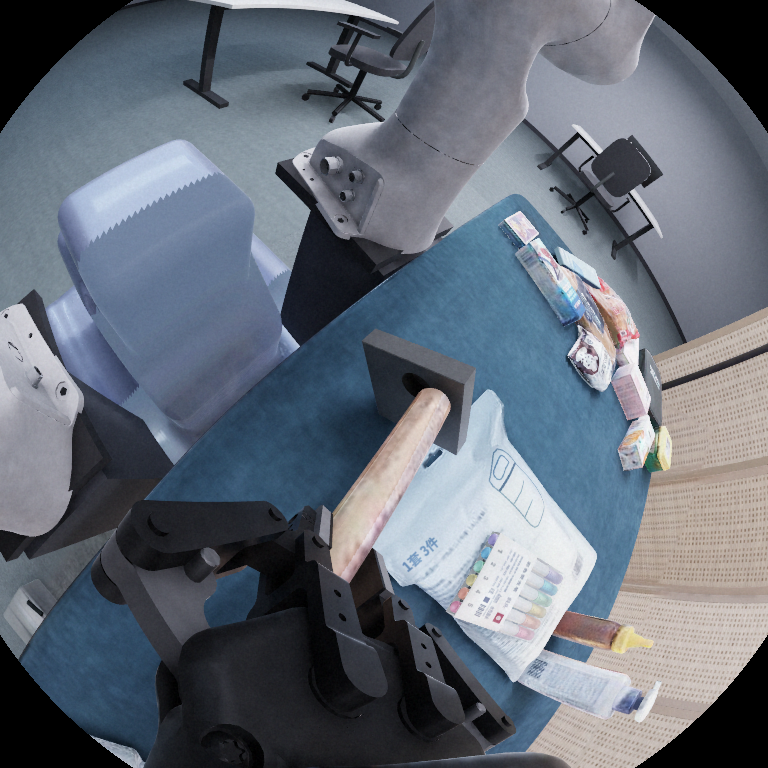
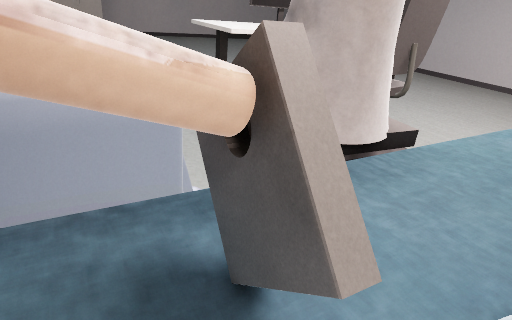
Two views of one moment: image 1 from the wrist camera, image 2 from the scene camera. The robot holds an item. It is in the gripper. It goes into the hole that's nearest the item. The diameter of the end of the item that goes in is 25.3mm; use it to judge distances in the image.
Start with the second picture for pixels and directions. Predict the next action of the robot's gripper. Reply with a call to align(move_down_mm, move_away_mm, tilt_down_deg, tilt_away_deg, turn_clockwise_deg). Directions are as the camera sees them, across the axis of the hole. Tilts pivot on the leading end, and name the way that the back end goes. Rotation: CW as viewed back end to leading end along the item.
align(8.5, 17.4, 16, 6, 0)
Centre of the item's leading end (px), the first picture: [434, 401]
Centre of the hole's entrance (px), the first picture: [416, 387]
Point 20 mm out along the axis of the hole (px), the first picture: [401, 405]
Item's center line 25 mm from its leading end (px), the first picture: [421, 423]
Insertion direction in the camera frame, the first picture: [0.60, -0.64, 0.48]
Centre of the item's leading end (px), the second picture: [238, 103]
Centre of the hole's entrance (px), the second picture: [235, 126]
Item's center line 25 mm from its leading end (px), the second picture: [174, 86]
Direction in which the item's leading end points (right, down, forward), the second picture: [0.81, 0.13, 0.58]
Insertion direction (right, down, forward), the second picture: [0.87, -0.14, 0.48]
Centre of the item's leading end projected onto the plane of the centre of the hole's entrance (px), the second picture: [253, 102]
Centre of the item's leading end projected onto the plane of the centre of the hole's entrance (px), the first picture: [439, 395]
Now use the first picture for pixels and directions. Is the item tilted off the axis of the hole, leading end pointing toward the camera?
No
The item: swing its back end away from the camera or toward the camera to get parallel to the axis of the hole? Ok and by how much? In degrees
Away, 16 degrees
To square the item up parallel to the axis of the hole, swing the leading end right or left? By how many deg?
Right, 4 degrees
